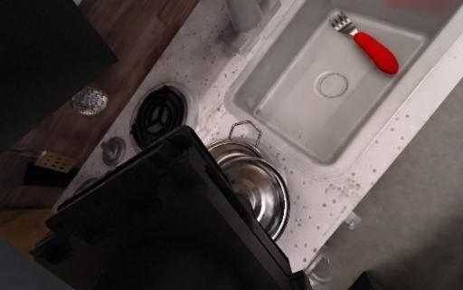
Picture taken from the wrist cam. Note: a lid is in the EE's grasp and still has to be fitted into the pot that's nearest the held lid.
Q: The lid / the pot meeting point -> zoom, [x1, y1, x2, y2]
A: [160, 70, 380, 290]
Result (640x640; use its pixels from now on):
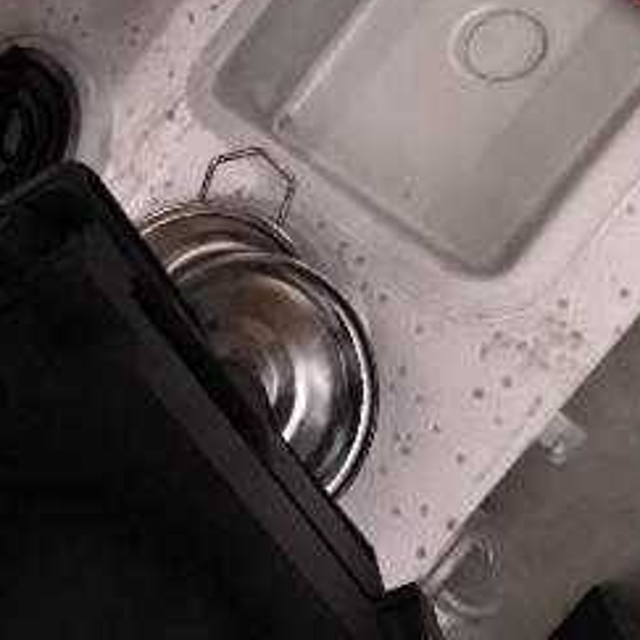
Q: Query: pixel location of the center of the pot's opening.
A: [188, 335]
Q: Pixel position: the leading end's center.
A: [237, 384]
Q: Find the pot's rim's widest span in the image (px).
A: 276 px
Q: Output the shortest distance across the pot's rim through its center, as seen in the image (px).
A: 243 px
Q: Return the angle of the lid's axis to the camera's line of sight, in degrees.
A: 21 degrees
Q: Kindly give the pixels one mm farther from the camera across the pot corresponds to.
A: 2.5
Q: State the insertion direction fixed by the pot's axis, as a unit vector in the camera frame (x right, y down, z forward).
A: [0.41, 0.24, 0.88]
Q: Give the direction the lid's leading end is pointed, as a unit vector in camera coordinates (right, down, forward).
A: [0.39, 0.25, 0.88]
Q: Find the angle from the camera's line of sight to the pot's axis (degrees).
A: 26 degrees
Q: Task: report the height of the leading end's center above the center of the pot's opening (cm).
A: 0.3 cm
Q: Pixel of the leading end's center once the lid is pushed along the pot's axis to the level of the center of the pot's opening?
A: [241, 384]
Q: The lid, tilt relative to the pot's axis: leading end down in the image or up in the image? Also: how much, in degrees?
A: Down, 1 degree
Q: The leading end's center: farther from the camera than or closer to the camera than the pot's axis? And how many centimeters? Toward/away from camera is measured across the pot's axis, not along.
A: Closer, 2.1 cm
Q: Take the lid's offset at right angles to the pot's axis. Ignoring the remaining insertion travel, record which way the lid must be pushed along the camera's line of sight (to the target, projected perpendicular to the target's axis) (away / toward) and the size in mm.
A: Away, 21 mm
